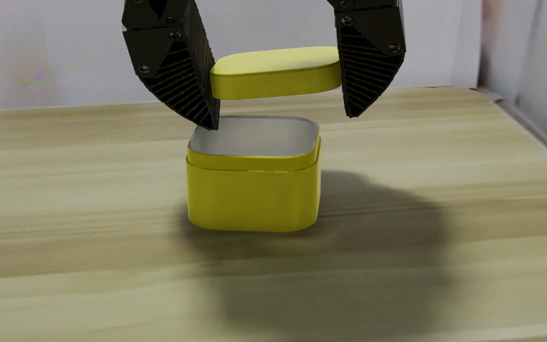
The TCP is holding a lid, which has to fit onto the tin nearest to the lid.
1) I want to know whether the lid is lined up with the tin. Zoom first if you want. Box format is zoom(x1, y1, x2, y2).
zoom(140, 0, 450, 310)
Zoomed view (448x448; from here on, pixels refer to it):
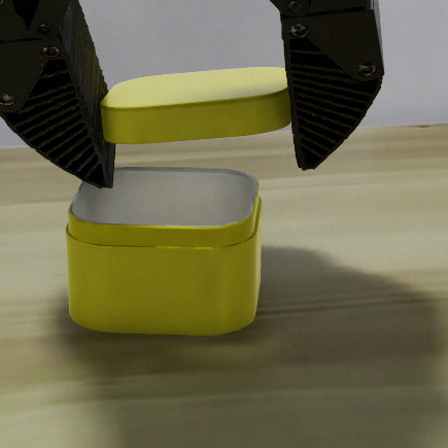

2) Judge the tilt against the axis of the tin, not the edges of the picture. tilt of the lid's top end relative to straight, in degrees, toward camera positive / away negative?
-6°

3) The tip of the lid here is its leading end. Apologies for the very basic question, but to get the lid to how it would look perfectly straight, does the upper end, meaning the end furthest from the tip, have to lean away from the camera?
No

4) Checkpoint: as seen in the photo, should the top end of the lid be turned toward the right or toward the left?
right

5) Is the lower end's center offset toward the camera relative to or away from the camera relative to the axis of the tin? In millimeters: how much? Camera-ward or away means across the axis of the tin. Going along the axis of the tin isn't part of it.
away, 21.1 mm

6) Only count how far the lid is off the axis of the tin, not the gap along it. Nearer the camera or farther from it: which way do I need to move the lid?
Nearer the camera.

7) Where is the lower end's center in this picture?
(201, 121)

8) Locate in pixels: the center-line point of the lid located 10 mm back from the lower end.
(197, 89)

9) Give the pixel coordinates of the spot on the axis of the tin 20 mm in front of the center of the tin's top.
(164, 129)

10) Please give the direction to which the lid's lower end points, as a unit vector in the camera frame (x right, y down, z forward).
[0.10, 0.96, 0.26]

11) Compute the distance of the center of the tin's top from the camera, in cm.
47.8 cm

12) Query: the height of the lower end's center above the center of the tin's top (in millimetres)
15.8 mm

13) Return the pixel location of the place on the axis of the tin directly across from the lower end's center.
(164, 143)

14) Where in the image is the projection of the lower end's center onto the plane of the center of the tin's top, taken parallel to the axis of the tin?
(201, 171)

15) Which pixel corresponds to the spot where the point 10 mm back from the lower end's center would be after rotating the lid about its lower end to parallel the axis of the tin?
(200, 89)
